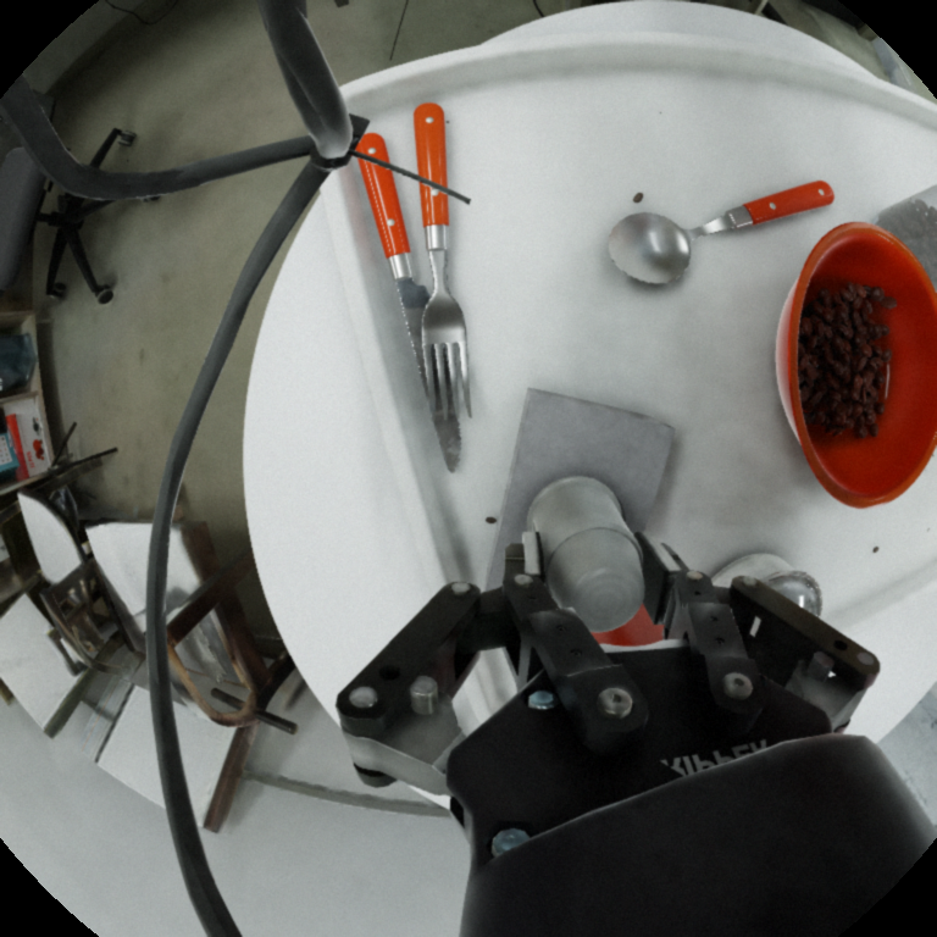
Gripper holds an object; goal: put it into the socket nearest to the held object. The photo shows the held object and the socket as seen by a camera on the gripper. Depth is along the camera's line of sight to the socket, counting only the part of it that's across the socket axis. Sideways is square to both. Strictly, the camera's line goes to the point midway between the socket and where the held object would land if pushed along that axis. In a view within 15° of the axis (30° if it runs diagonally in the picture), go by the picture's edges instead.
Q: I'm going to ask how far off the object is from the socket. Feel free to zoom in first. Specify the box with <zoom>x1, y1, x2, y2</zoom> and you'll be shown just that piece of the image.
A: <zoom>430, 390, 680, 640</zoom>
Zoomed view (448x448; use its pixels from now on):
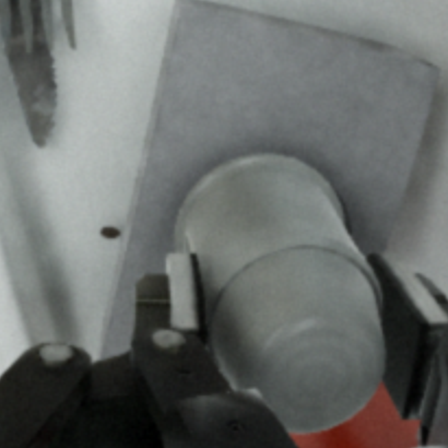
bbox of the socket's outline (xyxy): [180, 159, 350, 319]
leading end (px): (259, 235)

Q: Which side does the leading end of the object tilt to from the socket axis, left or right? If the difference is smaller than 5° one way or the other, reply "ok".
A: ok
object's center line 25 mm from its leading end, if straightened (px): (272, 275)

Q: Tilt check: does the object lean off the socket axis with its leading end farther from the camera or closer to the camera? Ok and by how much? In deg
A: 0°
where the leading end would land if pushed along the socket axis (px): (258, 230)

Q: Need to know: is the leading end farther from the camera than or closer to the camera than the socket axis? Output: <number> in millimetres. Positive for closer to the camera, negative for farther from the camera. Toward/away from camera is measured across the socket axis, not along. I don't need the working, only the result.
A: 4.4

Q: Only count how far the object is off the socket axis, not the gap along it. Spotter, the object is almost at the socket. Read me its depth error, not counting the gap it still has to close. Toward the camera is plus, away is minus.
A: +4.4 mm
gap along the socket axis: 3.2 mm
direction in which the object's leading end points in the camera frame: [0.09, -0.25, 0.96]
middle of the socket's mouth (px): (266, 243)
